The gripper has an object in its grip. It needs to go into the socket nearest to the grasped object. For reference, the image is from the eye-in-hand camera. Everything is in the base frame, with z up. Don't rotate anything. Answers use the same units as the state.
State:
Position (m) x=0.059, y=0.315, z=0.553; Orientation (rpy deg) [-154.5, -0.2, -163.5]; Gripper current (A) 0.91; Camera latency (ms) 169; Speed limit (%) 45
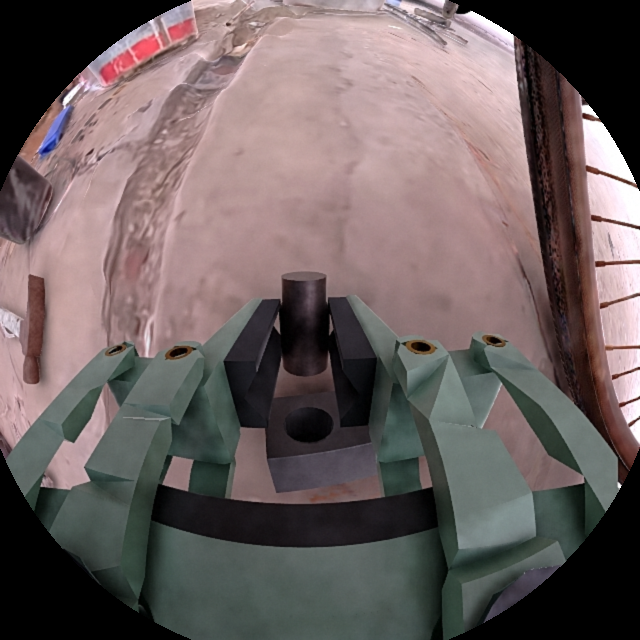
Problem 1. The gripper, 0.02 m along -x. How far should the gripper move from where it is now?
x=-0.020, y=0.000, z=0.000
